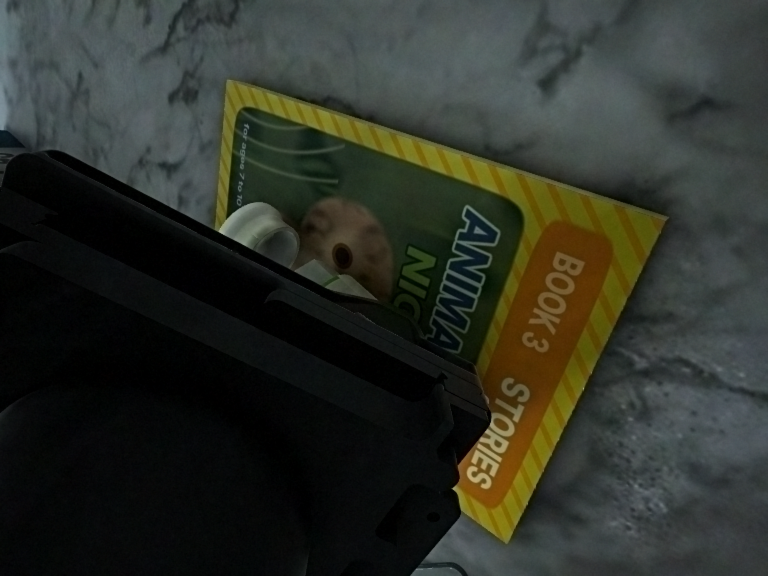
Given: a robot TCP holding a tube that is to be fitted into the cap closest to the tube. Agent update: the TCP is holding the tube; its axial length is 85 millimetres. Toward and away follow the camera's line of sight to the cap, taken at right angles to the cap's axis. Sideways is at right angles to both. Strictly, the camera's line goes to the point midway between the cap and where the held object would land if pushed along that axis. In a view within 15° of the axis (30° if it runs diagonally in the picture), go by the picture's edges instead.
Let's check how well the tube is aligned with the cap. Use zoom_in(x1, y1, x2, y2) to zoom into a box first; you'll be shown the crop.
zoom_in(230, 230, 350, 350)
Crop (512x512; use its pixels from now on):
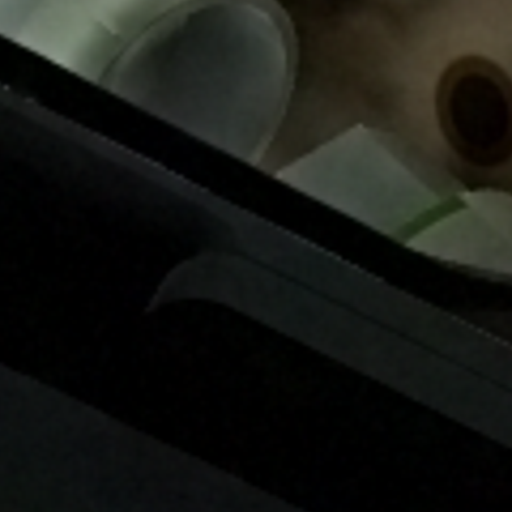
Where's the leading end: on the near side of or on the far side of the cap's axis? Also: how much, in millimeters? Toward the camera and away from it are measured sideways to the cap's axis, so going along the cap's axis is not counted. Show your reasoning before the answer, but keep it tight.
Leading end at (321, 224), cap at (187, 118)
Gap along the axis ≈ 16.4 mm
Pushed straight in, it lands at (206, 137)
Its miss has a component of 27.0 px to the far side
Scale that way ≈ 5.98 px/mm
Offset = 27.0 / 5.98 = 4.5 mm
=> 4.5 mm to the far side
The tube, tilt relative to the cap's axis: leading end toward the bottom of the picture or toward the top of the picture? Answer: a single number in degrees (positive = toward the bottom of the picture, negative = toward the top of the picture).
-5
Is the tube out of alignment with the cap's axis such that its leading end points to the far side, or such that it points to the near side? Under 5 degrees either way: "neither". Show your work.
If it were straight, the tube would be seen about 59° from end-on
It's seen about 59° from end-on
Its back end leans 59 - 59 = 0°
=> neither
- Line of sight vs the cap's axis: 55 degrees
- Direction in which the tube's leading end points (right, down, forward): [-0.69, -0.60, 0.40]
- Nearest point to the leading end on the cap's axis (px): (303, 206)
